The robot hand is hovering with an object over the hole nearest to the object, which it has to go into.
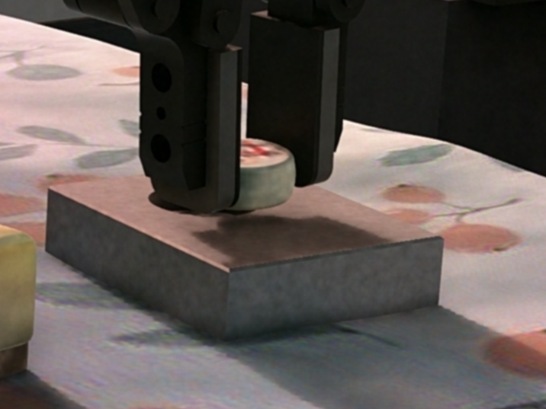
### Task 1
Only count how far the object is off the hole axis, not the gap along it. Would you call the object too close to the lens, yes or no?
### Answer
Yes
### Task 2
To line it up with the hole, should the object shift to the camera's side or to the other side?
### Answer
the other side
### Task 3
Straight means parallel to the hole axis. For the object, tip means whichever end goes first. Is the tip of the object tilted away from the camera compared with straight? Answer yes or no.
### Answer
yes
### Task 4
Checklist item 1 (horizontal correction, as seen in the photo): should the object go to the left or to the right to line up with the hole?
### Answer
Left
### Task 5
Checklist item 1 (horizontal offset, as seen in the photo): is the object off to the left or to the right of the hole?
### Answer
Right
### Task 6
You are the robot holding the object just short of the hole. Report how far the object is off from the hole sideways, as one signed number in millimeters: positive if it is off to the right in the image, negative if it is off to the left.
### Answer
+7.9 mm
